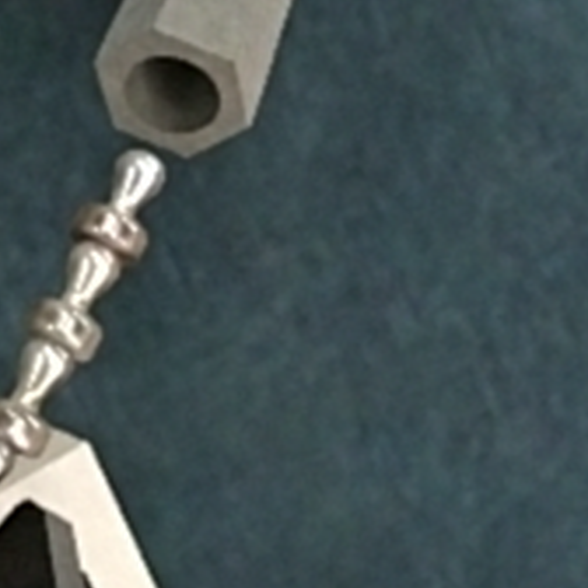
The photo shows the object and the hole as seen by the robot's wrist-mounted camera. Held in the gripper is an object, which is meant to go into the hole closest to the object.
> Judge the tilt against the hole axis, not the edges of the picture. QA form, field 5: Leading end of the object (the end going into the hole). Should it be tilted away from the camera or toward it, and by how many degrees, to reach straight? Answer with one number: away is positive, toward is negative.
20°
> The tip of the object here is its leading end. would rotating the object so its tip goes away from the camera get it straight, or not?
yes
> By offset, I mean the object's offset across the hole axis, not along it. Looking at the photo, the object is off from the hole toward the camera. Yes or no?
No
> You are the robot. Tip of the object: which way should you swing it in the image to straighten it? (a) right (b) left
b
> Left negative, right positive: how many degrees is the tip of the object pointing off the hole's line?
5°
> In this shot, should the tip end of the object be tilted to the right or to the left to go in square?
It should be tilted to the left.
